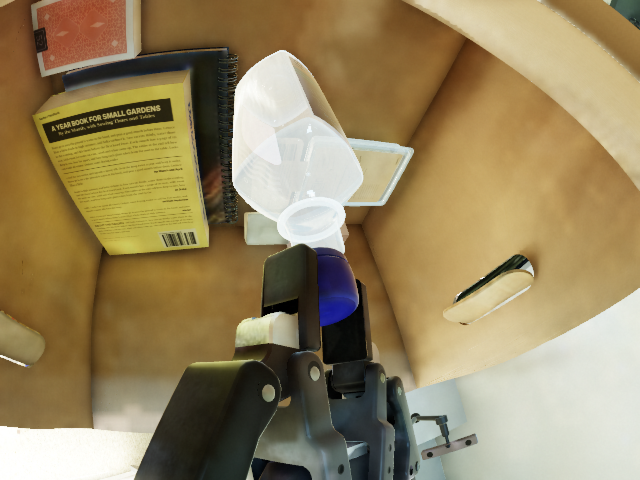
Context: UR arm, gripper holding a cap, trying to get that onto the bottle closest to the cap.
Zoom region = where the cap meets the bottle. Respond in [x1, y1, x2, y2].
[240, 230, 370, 360]
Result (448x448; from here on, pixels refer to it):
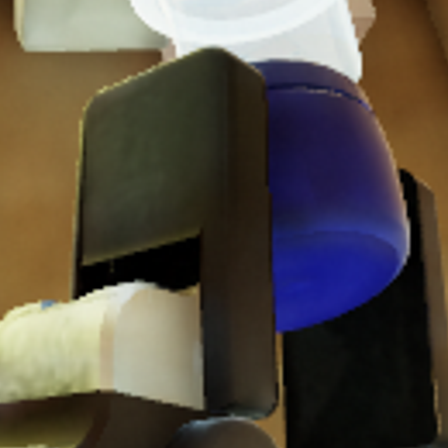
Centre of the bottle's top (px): (276, 85)
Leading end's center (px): (252, 132)
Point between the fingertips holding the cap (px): (269, 138)
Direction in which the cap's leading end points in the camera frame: [-0.21, -0.74, 0.64]
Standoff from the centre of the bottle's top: 5.3 mm
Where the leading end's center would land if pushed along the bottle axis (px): (244, 96)
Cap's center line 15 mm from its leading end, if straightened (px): (278, 241)
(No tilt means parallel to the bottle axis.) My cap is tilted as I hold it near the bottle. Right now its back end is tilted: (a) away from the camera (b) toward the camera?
b
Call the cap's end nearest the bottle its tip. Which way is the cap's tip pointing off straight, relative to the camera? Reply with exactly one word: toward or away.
away
